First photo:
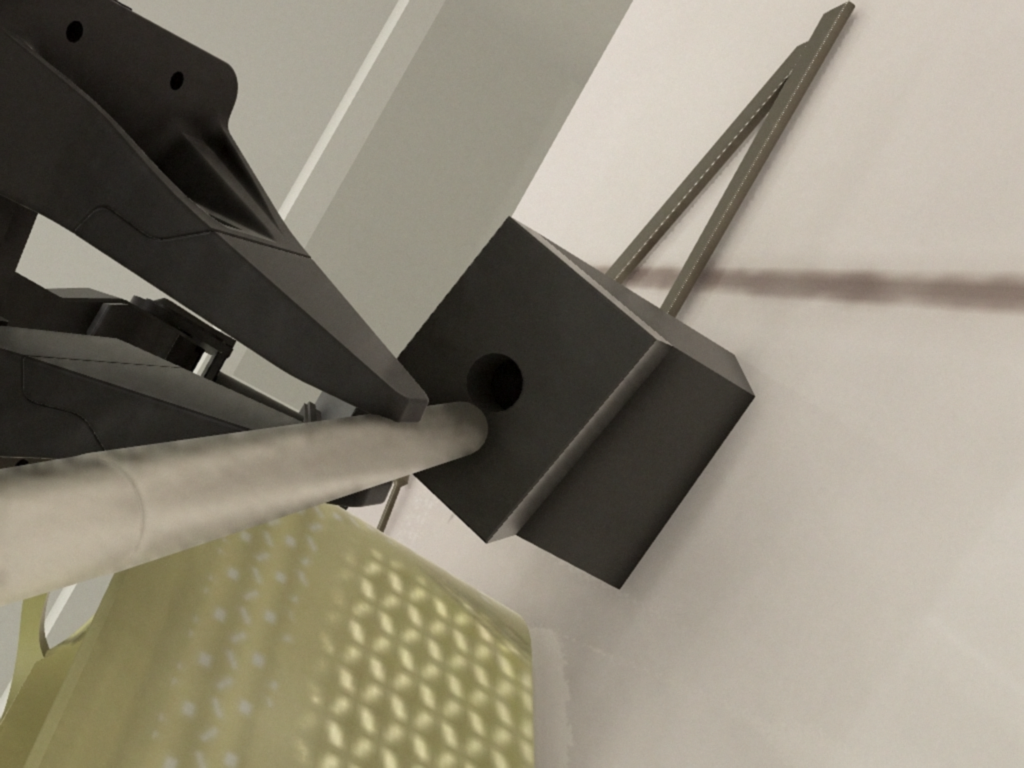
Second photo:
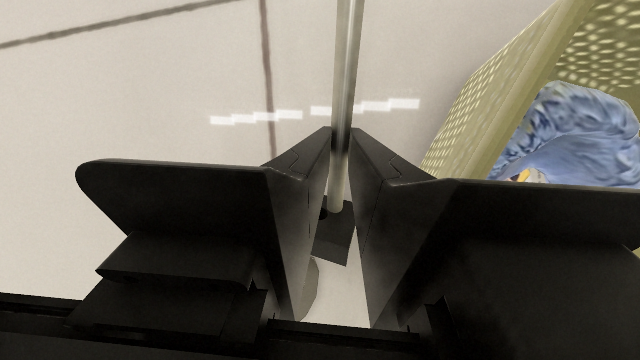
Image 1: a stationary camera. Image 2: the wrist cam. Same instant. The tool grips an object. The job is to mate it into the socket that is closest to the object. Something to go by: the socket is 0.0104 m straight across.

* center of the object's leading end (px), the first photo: [463, 428]
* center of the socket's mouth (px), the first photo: [494, 382]
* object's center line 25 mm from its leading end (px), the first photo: [422, 437]
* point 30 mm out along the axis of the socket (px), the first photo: [433, 375]
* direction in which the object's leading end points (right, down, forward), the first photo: [0.20, -0.02, 0.98]
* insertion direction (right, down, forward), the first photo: [0.30, 0.04, 0.95]
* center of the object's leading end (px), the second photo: [334, 208]
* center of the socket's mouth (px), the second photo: [319, 213]
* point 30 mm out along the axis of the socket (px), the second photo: [319, 174]
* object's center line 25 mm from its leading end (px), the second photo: [337, 171]
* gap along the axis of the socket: 5.4 mm
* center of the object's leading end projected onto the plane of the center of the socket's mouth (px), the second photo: [333, 214]
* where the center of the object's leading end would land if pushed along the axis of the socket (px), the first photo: [473, 428]

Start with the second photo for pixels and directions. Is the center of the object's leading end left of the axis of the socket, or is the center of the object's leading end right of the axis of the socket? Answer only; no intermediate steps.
right

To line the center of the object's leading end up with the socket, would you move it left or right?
left

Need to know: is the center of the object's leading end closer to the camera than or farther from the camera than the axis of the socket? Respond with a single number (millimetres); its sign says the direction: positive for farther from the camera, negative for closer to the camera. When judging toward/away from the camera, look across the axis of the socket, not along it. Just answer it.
-0.3

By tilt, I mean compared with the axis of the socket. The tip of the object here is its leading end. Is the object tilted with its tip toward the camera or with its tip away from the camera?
It's tilted 6° with its tip toward the camera.

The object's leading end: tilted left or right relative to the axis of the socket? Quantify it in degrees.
1 deg left

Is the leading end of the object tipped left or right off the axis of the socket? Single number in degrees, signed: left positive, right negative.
1

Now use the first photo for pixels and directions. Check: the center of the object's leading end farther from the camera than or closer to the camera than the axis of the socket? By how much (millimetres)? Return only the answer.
3.5 mm farther

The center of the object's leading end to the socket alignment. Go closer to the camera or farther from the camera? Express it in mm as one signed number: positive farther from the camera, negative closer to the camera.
-3.5
